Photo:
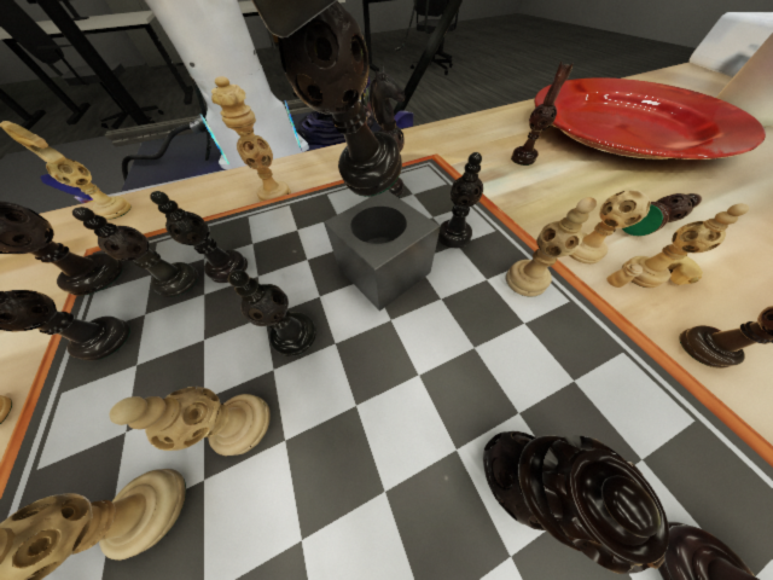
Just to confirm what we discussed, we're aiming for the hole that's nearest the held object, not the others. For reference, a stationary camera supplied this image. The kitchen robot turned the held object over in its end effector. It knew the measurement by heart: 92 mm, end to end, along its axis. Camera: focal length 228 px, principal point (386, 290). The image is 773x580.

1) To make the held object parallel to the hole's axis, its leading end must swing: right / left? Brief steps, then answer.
Leading end at (373, 173)
50 mm back along its center line: (320, 42)
If it were straight, that would be at (361, 16)
The difference has a component of 41.7 px left
At about 3.31 px/mm, that's 41.7 / 3.31 = 12.6 mm
Its tail end leans asin(12.6 / 50) = 15° that way, so its leading end points right
Answer: Left
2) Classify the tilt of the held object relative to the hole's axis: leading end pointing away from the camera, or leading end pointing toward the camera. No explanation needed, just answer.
Away
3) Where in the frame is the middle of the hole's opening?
(378, 223)
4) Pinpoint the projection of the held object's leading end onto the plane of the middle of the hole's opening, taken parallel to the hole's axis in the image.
(377, 223)
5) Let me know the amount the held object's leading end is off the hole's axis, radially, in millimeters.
0.5
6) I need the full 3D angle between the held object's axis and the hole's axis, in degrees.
20
